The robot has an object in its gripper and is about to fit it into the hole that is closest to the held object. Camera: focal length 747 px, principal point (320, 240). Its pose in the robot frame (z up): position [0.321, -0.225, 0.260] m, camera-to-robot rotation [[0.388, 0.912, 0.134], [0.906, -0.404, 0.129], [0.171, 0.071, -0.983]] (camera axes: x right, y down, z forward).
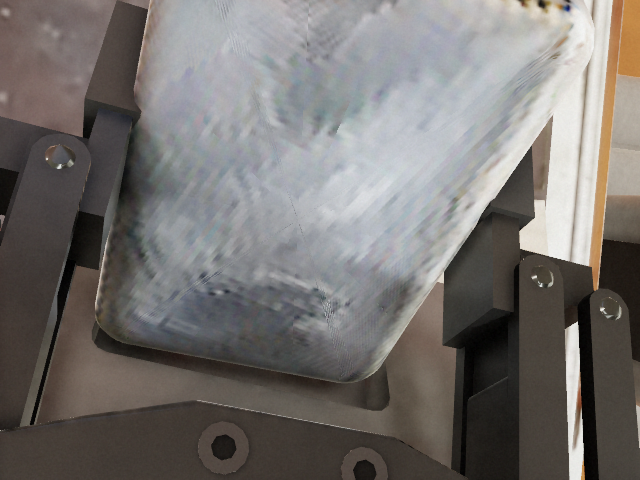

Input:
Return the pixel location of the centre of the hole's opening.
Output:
(249, 334)

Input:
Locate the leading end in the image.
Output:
(241, 324)

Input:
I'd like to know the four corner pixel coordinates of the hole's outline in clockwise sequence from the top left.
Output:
(117, 259), (380, 324), (392, 415), (85, 347)

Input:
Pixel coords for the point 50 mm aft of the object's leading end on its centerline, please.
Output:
(313, 115)

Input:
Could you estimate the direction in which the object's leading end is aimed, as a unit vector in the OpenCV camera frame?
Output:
[-0.27, 0.67, 0.69]

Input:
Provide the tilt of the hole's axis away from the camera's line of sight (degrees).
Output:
50°

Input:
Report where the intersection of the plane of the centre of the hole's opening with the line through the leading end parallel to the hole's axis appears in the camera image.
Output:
(237, 337)

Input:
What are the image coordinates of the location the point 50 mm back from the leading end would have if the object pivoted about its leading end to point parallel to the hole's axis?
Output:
(326, 82)

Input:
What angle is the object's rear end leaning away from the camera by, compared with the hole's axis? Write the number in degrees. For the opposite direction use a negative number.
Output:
-13

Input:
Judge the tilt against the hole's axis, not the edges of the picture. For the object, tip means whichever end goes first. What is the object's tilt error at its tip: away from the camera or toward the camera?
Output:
The tip is off by 13° away from the camera.

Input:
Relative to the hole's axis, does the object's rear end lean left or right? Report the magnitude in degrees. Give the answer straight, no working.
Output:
0°

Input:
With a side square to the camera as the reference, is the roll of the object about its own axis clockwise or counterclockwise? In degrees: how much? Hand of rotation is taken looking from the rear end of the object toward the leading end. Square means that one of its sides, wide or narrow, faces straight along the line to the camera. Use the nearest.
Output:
counterclockwise, 10°

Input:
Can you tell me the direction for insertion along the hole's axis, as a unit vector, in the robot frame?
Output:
[0.68, -0.54, -0.50]

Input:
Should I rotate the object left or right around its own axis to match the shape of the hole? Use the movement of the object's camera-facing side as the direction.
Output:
left

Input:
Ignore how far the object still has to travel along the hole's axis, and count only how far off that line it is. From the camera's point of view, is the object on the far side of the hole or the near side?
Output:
The near side

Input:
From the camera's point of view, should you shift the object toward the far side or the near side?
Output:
The far side

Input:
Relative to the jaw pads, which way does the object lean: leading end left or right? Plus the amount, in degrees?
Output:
right, 2°

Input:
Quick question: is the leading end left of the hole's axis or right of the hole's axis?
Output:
left

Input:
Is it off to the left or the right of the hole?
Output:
left

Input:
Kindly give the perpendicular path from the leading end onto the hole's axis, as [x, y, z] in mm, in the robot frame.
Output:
[0.8, 2.4, -1.5]

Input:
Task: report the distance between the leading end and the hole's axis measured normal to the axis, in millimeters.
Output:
2.9 mm
